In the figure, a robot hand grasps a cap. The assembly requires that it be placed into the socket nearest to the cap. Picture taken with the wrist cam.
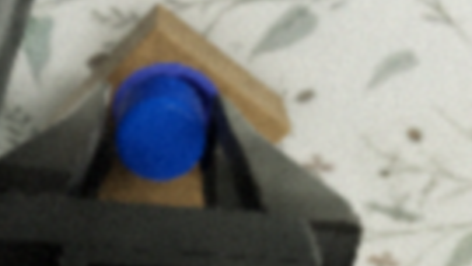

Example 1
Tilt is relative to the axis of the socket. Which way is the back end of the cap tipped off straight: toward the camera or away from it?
The back end is tipped toward the camera.

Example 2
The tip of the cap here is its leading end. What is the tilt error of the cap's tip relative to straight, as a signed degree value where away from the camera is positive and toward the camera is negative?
+6°

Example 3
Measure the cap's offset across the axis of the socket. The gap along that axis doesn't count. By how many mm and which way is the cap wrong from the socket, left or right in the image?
2 mm left

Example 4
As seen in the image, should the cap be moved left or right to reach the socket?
Right
